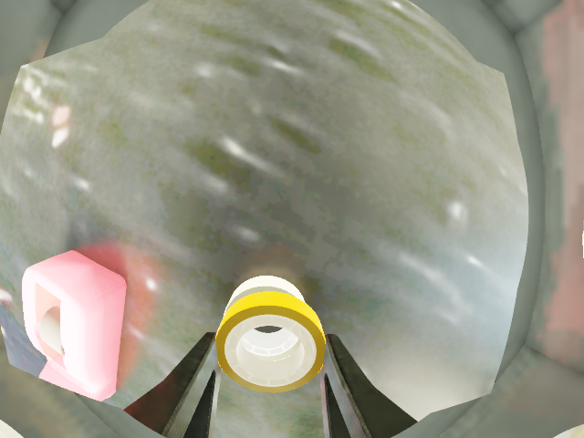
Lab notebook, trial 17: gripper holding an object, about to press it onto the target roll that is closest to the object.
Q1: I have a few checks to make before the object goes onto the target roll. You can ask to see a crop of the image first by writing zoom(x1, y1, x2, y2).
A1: zoom(210, 230, 370, 390)
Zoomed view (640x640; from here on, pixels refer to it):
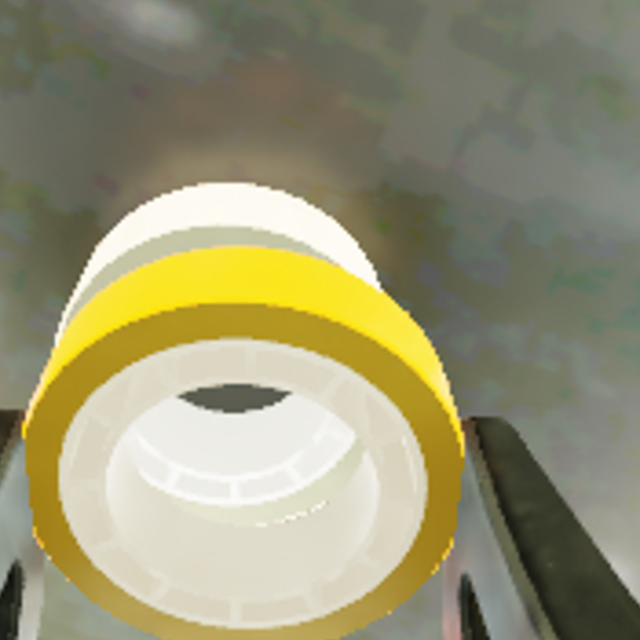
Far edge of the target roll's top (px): (220, 530)
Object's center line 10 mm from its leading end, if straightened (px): (244, 479)
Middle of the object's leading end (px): (245, 430)
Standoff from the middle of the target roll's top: 17.1 mm
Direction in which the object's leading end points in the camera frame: [-0.04, -0.11, 0.99]
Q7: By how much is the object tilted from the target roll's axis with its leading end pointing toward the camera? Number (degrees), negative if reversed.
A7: 4
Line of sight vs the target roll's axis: 26°
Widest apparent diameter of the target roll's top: 352 px
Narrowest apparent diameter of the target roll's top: 306 px
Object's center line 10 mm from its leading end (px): (242, 484)
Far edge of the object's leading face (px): (238, 583)
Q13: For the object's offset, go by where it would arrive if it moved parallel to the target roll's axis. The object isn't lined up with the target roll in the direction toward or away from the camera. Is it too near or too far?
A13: Too near
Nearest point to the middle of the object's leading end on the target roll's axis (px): (221, 455)
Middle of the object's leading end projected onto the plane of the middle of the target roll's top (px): (247, 363)
